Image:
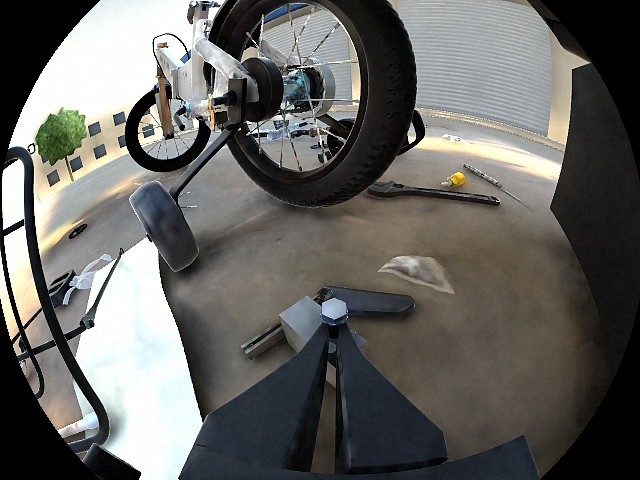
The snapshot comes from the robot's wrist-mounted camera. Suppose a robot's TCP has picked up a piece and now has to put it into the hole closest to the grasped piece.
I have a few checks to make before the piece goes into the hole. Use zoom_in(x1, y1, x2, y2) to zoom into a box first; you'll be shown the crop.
zoom_in(290, 290, 390, 390)
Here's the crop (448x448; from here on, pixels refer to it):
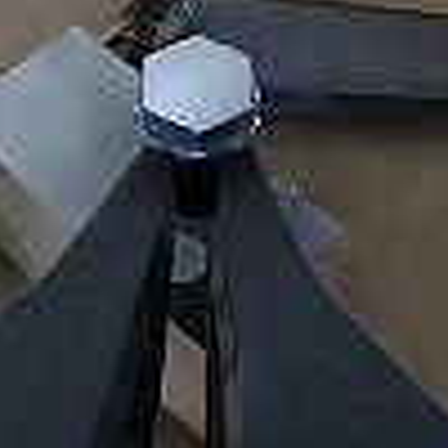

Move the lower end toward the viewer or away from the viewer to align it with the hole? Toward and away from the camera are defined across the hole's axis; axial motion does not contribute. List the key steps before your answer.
Lower end at [195, 197], hole at [179, 258]
Gap along the axis ≈ 11.1 mm
Pushed straight in, it lands at [197, 244]
Its miss has a component of 12.2 px away from the viewer
Scale that way ≈ 7.27 px/mm
Offset = 12.2 / 7.27 = 1.7 mm
Final answer: Toward

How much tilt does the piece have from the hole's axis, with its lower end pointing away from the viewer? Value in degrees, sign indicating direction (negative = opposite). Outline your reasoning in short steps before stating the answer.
If it were straight, the piece would be seen about 31° from end-on
It's seen about 30° from end-on
Its rear end leans 31 - 30 = 1° toward the viewer, so its lower end points away from the viewer
Final answer: 1

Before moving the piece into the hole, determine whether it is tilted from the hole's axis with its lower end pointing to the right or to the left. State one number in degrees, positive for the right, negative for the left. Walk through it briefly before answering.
Lower end at [195, 197]
20 mm back along its center line: [197, 91]
If it were straight, that would be at [189, 87]
The difference has a component of 7.9 px to the right
At about 10.66 px/mm, that's 7.9 / 10.66 = 0.7 mm
Its rear end leans asin(0.7 / 20) = 2° that way, so its lower end points to the left
Final answer: -2

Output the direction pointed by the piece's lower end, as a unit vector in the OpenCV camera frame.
[0.03, 0.81, 0.59]

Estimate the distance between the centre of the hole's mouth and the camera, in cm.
12.1 cm

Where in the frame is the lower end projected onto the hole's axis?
[175, 211]

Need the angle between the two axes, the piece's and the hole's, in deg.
3
